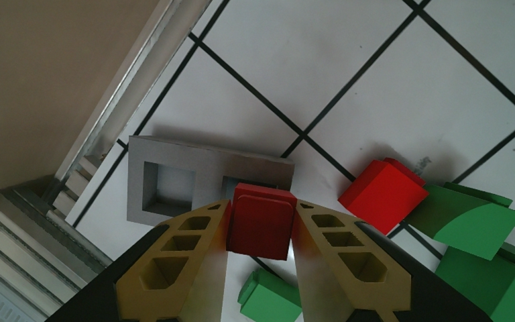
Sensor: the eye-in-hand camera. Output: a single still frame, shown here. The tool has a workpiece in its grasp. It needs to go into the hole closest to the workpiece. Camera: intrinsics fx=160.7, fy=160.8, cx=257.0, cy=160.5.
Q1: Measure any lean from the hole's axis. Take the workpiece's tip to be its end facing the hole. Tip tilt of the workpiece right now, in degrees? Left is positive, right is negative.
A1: +4°
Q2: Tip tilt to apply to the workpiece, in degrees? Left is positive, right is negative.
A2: -4°
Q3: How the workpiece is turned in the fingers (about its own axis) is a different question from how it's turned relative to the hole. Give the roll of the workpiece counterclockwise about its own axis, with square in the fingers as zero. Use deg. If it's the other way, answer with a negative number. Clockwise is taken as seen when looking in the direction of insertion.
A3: -10
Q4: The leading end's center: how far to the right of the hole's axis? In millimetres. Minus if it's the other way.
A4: 9.4
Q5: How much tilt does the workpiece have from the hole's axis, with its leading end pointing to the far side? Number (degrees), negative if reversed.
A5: 10
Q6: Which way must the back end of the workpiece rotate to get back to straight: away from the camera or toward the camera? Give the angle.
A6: Away from the camera, 10°
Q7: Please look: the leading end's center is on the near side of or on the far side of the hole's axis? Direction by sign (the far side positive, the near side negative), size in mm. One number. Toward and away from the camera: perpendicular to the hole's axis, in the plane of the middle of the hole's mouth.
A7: -3.0
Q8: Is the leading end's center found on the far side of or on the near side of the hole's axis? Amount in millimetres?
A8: Near side, 3.0 mm
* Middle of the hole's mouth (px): (246, 206)
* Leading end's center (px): (260, 212)
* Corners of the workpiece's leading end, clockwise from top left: (239, 182), (289, 191), (280, 241), (230, 233)
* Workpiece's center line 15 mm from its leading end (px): (260, 221)
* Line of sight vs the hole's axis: 26 deg
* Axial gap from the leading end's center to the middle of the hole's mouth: 7.9 mm
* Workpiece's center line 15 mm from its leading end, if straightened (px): (257, 225)
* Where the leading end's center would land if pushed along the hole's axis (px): (261, 206)
